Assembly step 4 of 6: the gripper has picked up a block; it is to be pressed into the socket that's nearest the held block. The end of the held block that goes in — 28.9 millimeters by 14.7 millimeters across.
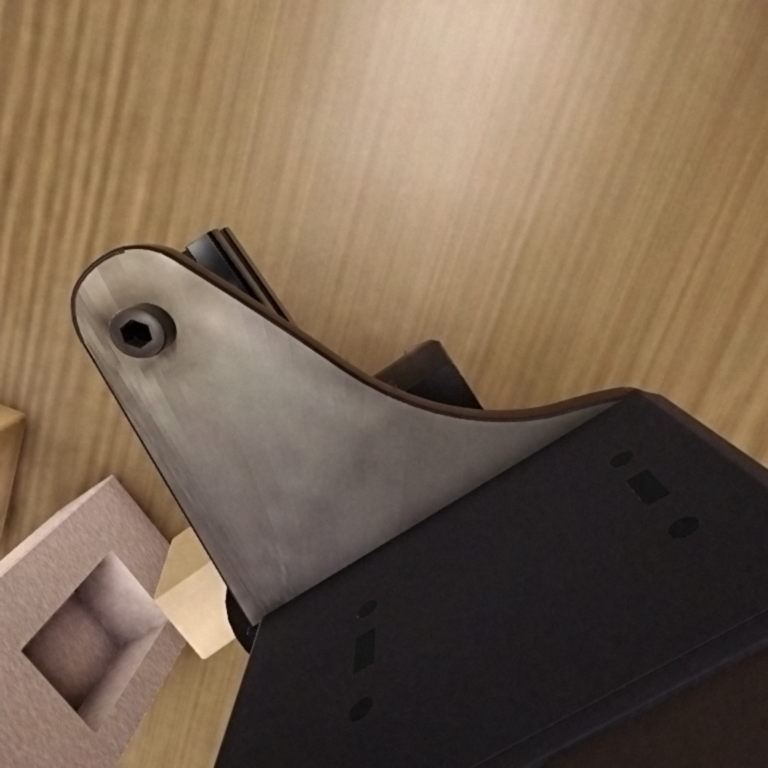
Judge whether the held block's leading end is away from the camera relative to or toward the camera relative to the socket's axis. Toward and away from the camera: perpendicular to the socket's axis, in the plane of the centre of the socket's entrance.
Away

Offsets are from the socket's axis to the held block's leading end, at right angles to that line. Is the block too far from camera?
Yes
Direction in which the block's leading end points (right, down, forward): [-0.82, 0.57, -0.04]

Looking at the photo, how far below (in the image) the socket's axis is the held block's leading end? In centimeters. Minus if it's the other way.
+0.20

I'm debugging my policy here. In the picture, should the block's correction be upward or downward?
Upward
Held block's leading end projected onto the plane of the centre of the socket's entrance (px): (117, 636)

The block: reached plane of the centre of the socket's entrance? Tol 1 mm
No

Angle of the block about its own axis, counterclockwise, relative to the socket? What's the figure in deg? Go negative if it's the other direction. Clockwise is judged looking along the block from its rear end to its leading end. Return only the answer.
+3

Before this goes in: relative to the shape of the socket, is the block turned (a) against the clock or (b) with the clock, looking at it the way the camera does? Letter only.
a

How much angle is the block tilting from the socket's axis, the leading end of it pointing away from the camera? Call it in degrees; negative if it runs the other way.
-16

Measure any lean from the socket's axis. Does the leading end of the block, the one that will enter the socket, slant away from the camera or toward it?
toward
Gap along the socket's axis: 1.83 cm
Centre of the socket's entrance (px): (104, 632)
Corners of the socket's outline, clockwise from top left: (111, 549), (169, 618), (95, 734), (20, 650)
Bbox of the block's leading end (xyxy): [151, 538, 213, 662]

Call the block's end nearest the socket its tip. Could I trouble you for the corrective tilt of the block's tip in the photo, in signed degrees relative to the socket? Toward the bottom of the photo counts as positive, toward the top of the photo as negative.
-4°
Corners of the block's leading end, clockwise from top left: (171, 538), (213, 589), (202, 662), (151, 602)
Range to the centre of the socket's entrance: 15.9 cm
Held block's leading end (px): (185, 595)

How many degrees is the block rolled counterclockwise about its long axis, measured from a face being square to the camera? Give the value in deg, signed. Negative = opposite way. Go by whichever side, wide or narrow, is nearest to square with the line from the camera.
+18
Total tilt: 16°
